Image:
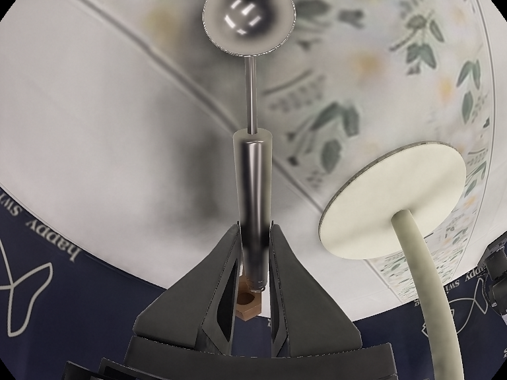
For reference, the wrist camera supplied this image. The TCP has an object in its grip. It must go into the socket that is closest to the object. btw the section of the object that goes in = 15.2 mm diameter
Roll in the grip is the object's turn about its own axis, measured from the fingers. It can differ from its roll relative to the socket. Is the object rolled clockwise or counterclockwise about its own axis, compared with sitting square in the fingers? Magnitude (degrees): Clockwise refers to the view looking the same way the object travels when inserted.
0 degrees

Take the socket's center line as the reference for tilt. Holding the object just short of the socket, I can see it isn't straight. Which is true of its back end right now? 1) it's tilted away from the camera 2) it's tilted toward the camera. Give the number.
1

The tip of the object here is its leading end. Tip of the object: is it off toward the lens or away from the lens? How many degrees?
Toward the lens, 10°

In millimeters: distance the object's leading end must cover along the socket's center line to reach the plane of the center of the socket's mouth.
Hard to tell from this far: probably 0 to 3 mm. A closer look would settle it.
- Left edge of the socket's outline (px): (230, 294)

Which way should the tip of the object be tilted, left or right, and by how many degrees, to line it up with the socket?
Right, 2 degrees
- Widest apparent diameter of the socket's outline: 25 px
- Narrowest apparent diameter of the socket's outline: 23 px
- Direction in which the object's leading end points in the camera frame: [0.03, 0.82, 0.57]
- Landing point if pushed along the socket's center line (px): (257, 291)
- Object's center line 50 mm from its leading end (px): (255, 253)

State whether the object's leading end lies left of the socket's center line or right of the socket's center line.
Right
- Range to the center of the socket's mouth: 16.8 cm
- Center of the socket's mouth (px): (243, 293)
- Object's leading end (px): (257, 291)
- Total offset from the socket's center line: 11 mm
